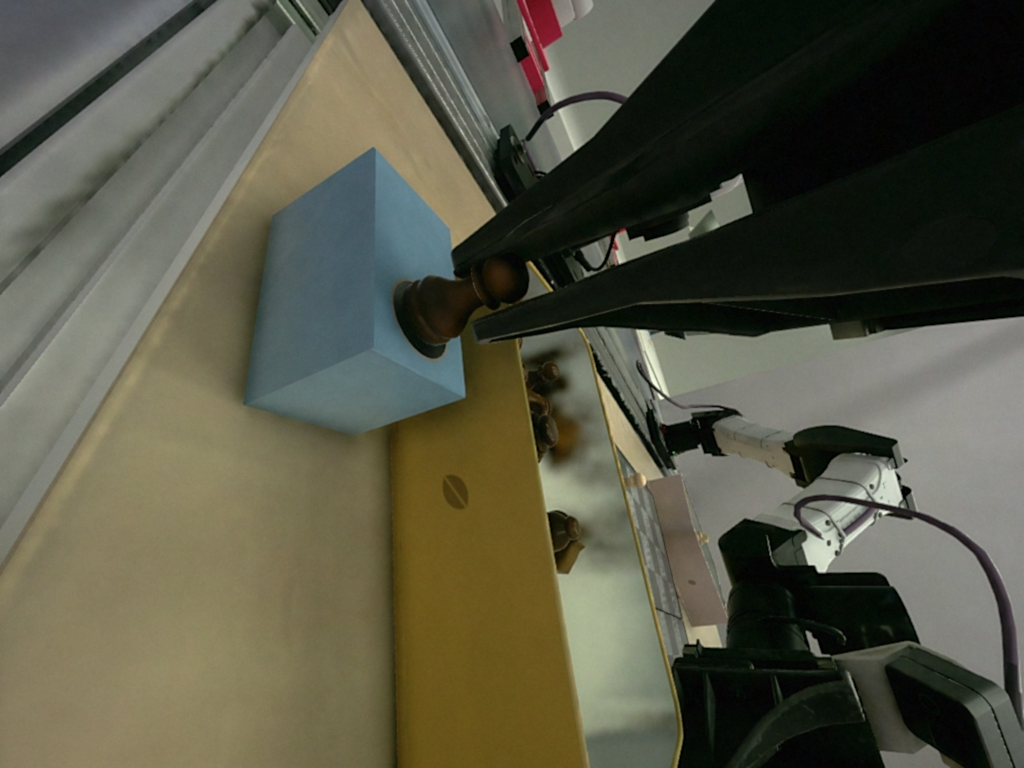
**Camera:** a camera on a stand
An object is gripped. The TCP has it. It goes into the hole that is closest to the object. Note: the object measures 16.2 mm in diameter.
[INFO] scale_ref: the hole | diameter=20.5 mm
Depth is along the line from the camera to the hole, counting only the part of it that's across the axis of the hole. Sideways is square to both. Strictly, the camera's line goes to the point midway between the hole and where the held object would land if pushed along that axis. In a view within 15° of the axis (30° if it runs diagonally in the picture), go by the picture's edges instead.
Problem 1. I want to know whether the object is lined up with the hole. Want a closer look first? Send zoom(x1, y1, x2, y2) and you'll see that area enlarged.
zoom(370, 180, 580, 390)
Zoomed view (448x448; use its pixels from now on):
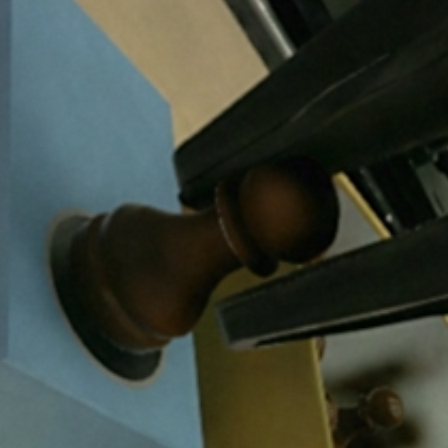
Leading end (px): [110, 291]
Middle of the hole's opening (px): [111, 298]
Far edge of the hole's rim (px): [148, 281]
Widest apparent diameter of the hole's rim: 181 px
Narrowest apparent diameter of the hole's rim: 89 px
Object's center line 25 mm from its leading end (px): [303, 201]
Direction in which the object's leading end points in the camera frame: [-0.88, 0.31, 0.37]
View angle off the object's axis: 60.4 deg
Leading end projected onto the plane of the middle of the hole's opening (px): [99, 296]
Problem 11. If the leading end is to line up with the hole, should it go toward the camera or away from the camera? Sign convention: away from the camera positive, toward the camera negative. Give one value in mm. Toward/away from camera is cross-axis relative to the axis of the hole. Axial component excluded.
2.3
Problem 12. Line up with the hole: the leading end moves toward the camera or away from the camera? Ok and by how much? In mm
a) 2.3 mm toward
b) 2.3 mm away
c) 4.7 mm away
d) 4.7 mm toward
b
